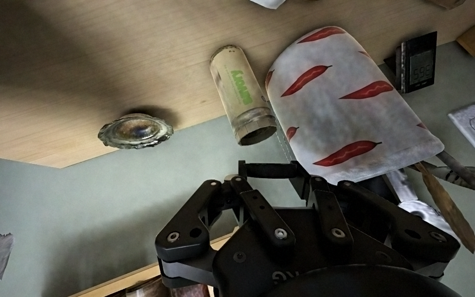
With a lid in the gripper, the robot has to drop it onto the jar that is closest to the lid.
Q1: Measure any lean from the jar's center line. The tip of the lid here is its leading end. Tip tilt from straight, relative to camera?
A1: 9° toward the camera.
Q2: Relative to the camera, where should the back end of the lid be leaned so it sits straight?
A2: Toward the camera
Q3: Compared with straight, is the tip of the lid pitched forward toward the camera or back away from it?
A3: The tip is pitched forward toward the camera.
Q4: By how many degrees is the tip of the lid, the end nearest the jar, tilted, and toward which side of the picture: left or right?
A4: 23° to the right
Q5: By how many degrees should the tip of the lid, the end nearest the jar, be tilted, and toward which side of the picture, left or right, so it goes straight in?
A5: 23° to the left
